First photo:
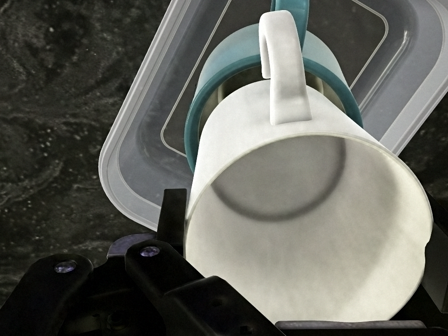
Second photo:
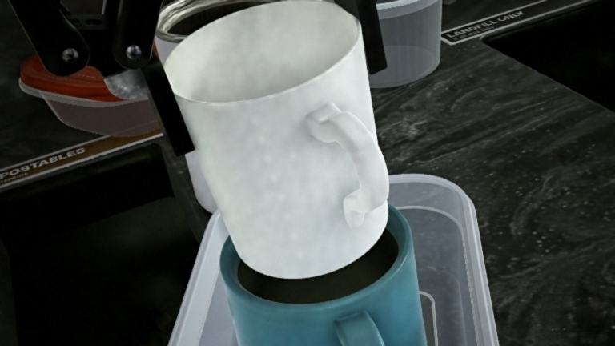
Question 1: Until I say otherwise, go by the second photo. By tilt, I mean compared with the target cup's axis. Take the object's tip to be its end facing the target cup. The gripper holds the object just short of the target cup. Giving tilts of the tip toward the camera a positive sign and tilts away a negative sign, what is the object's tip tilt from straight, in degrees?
-4°
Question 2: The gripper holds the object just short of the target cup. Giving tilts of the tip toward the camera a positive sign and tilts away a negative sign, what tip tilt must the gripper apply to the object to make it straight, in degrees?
+4°
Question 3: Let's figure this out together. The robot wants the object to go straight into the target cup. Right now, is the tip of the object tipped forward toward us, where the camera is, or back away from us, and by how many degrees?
Back away from us, 4 degrees.
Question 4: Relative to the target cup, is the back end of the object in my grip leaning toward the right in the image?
No
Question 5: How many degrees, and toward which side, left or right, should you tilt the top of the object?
4 degrees, right
